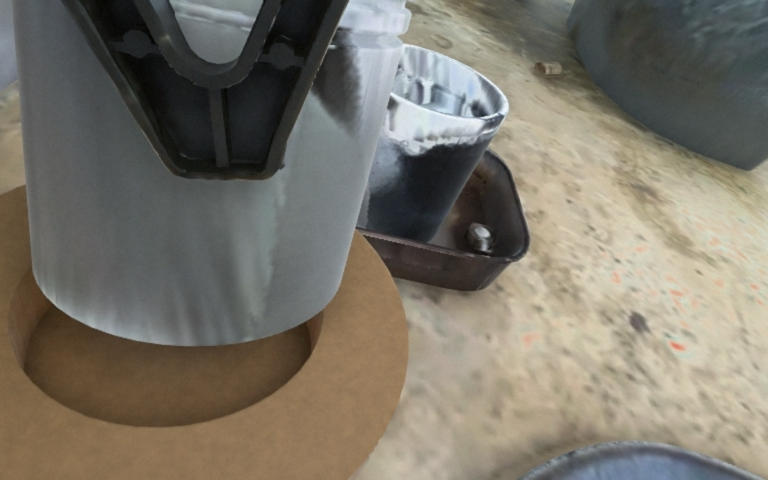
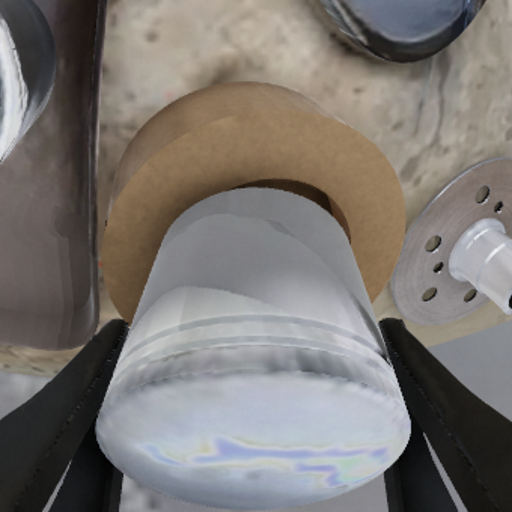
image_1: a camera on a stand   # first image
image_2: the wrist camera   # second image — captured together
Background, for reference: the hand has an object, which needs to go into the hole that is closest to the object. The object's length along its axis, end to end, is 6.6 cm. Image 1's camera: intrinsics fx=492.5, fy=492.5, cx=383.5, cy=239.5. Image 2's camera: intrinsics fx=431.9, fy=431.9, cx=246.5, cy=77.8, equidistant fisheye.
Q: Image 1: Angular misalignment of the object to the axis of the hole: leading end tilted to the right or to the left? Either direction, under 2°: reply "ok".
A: ok
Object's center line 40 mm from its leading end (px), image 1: (216,59)
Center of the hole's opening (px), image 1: (183,296)
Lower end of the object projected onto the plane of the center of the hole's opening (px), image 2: (249,259)
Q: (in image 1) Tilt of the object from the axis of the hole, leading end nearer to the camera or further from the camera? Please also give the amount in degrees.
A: Nearer, 12.3°
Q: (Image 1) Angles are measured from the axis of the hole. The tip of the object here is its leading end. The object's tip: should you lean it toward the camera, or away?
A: away
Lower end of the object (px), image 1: (203,253)
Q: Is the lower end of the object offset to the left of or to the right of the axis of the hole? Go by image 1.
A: Right
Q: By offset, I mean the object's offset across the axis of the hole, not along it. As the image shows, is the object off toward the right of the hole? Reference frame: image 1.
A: Yes
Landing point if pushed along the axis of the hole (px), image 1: (201,280)
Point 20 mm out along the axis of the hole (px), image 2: (283,304)
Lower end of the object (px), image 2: (255,275)
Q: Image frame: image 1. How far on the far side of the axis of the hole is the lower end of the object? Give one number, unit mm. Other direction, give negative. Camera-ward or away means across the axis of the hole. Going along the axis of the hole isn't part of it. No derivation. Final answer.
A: 5
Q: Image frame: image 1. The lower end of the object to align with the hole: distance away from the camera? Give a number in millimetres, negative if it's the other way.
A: -5
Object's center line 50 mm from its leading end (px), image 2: (257,416)
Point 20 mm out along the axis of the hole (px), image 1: (185,227)
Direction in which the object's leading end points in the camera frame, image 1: [-0.23, 0.85, 0.47]
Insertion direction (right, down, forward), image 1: [-0.27, 0.72, 0.63]
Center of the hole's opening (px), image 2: (265,264)
